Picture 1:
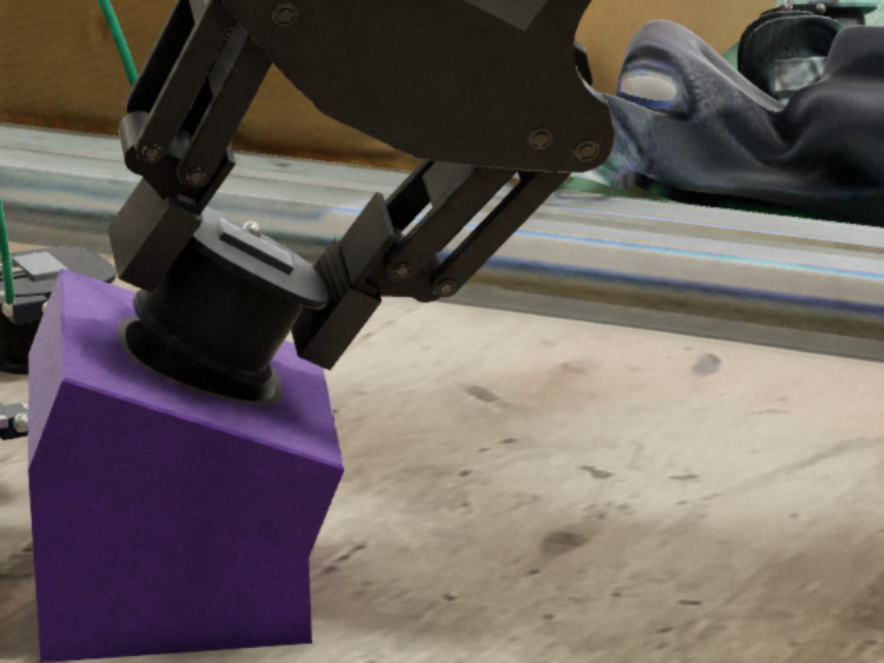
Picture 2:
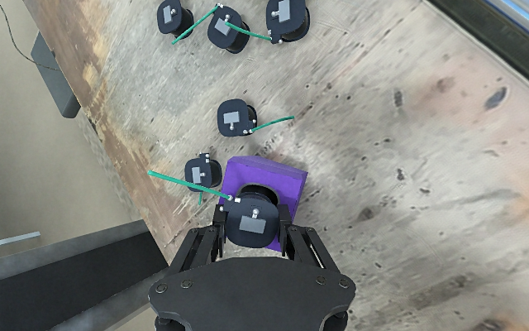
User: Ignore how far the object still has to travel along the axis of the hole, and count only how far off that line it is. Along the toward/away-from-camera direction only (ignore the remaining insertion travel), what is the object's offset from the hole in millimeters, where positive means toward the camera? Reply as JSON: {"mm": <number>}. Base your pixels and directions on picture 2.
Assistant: {"mm": -4.2}

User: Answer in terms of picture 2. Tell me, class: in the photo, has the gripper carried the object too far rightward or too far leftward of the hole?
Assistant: It has carried it too far leftward.

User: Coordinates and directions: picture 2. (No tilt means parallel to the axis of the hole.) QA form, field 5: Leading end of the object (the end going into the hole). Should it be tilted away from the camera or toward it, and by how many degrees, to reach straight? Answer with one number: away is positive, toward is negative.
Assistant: -4°

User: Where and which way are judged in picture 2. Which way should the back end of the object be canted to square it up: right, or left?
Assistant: It should be canted left.
